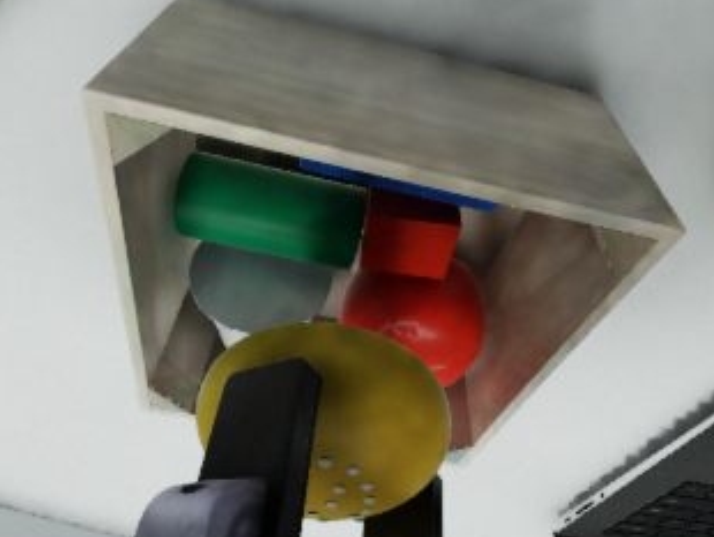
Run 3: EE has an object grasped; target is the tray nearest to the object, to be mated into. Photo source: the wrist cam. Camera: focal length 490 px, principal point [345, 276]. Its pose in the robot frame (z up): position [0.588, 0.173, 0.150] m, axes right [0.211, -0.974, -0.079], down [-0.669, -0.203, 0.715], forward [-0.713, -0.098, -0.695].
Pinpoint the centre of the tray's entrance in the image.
[341, 346]

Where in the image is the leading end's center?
[325, 407]

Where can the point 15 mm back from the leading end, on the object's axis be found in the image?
[319, 456]

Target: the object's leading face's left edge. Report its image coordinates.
[206, 393]

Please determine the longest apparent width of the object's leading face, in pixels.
241

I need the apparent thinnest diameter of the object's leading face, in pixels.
152

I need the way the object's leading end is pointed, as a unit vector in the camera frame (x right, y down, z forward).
[0.07, -0.61, 0.79]

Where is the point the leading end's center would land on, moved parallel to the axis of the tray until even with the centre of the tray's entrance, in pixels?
[332, 347]

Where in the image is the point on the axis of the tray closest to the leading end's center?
[334, 405]

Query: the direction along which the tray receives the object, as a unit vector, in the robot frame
[0.00, 0.00, -1.00]

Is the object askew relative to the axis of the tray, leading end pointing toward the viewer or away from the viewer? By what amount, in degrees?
8.4° away

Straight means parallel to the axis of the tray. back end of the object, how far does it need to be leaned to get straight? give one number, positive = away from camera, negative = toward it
+8.4°

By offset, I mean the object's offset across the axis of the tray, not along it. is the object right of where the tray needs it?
no

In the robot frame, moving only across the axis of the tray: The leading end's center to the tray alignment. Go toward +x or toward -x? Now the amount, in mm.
1.7 mm +x

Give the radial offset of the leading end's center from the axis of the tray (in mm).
2.9
